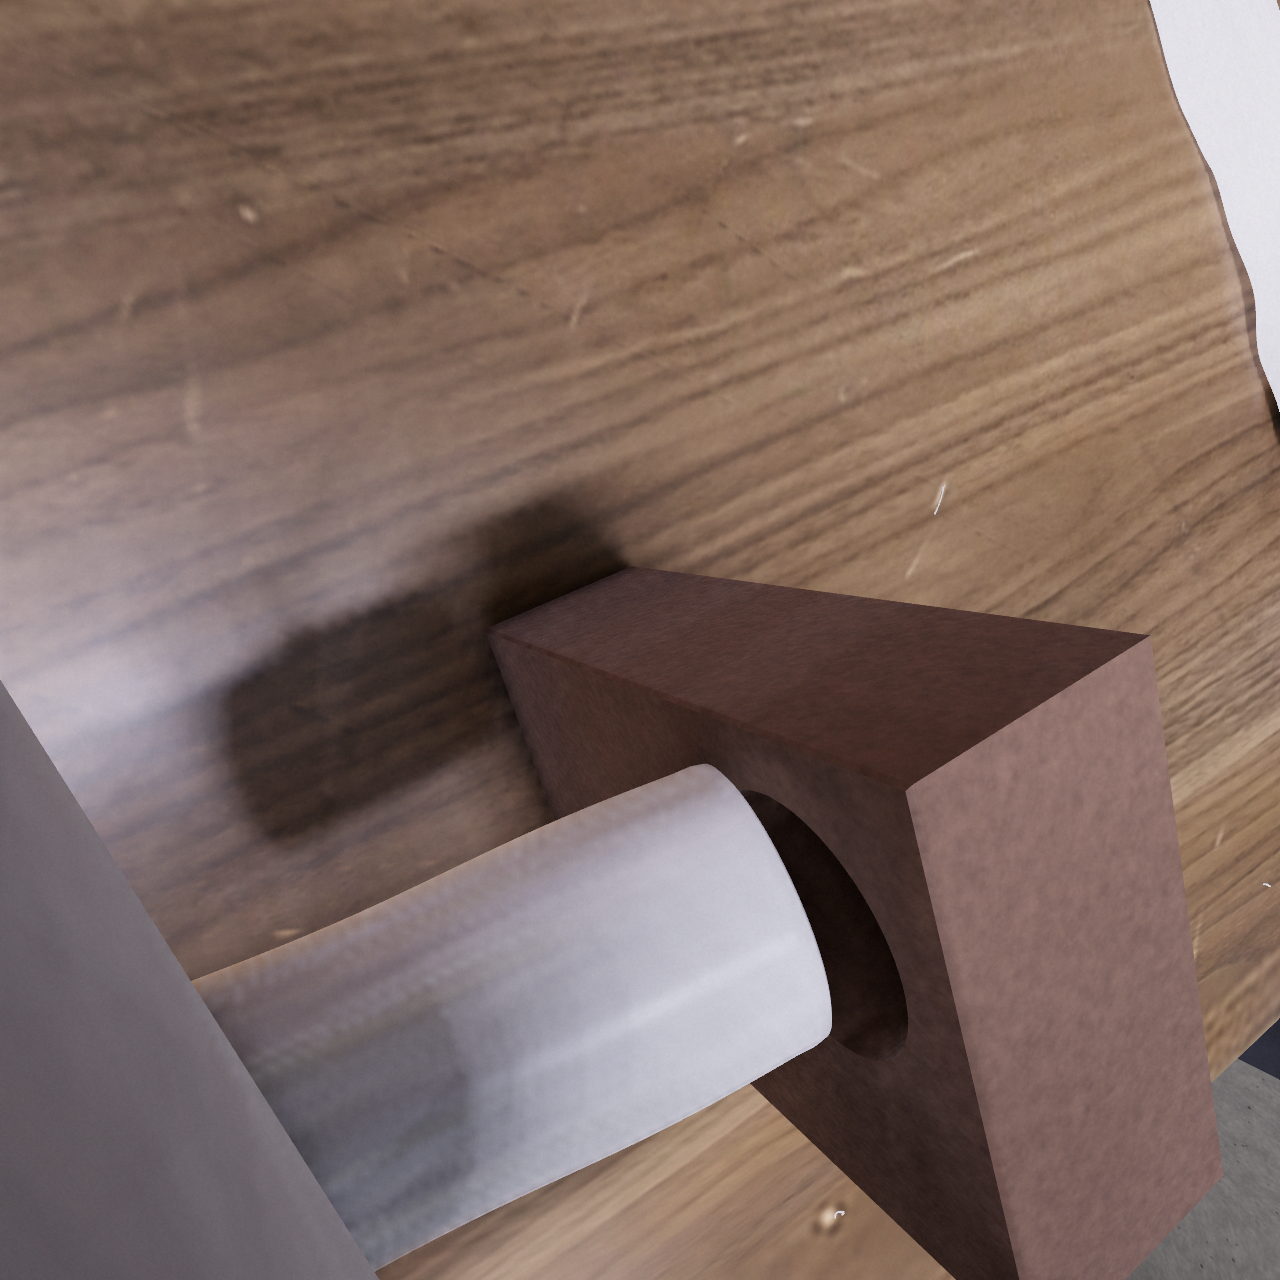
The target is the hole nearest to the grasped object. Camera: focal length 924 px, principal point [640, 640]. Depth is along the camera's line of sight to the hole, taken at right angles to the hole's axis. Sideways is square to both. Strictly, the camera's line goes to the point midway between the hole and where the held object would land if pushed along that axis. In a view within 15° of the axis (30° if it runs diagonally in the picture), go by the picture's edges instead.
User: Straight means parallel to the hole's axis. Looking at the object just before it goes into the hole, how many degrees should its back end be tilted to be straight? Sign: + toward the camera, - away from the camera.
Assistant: +9.1°
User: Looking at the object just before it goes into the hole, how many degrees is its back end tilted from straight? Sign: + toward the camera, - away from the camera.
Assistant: -9.1°
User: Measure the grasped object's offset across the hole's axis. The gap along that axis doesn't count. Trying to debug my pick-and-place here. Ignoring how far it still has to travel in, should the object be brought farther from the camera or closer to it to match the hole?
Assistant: Farther
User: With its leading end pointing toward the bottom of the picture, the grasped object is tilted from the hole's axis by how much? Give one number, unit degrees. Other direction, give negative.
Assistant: 6.9
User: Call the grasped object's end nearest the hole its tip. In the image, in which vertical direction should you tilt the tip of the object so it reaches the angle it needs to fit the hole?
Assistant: Up
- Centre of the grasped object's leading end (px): [762, 895]
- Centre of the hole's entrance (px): [803, 924]
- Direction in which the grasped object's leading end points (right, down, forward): [0.91, -0.36, 0.21]
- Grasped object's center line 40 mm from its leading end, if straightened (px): [408, 1121]
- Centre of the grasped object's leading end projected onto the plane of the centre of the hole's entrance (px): [791, 877]
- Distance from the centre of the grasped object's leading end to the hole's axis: 6.3 mm
